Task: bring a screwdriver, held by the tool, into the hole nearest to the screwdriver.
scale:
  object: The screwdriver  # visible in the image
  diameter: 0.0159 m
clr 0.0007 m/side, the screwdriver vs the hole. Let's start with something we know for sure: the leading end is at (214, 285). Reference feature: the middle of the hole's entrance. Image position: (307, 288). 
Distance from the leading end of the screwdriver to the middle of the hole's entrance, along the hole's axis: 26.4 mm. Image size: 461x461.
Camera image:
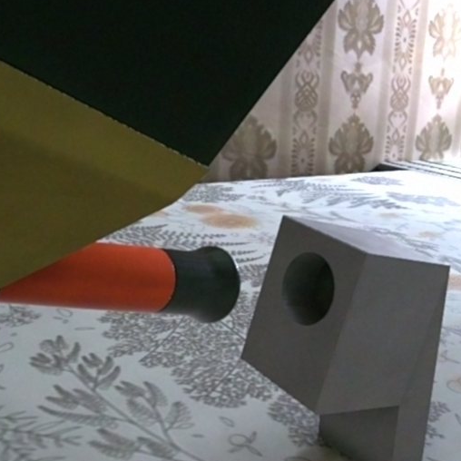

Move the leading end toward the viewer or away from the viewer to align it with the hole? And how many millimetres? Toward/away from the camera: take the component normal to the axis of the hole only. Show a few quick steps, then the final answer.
Leading end at (214, 285), hole at (307, 288)
Gap along the axis ≈ 26.4 mm
Pushed straight in, it lands at (305, 291)
Its miss has a component of 1.5 px away from the viewer
Scale that way ≈ 3.04 px/mm
Offset = 1.5 / 3.04 = 0.5 mm
=> 0.5 mm toward

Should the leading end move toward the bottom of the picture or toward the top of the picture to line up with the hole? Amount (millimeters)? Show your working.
Leading end at (214, 285), hole at (307, 288)
Gap along the axis ≈ 26.4 mm
Pushed straight in, it lands at (305, 291)
Its miss has a component of 3.2 px toward the bottom of the picture
Scale that way ≈ 4.29 px/mm
Offset = 3.2 / 4.29 = 0.7 mm
=> 0.7 mm up

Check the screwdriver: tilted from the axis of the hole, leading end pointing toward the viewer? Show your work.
If it were straight, the screwdriver would be seen about 53° from end-on
It's seen about 42° from end-on
Its tail end leans 53 - 42 = 11° toward the viewer, so its leading end points away from the viewer
=> no

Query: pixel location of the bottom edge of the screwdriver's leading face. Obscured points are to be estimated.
(211, 323)

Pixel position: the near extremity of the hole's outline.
(334, 290)

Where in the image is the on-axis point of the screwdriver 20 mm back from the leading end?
(139, 279)

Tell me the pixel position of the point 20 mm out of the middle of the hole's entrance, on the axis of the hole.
(240, 283)

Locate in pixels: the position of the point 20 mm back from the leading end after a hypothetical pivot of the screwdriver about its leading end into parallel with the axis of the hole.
(126, 278)

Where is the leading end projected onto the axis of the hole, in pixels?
(216, 281)

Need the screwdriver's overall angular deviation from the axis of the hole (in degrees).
11
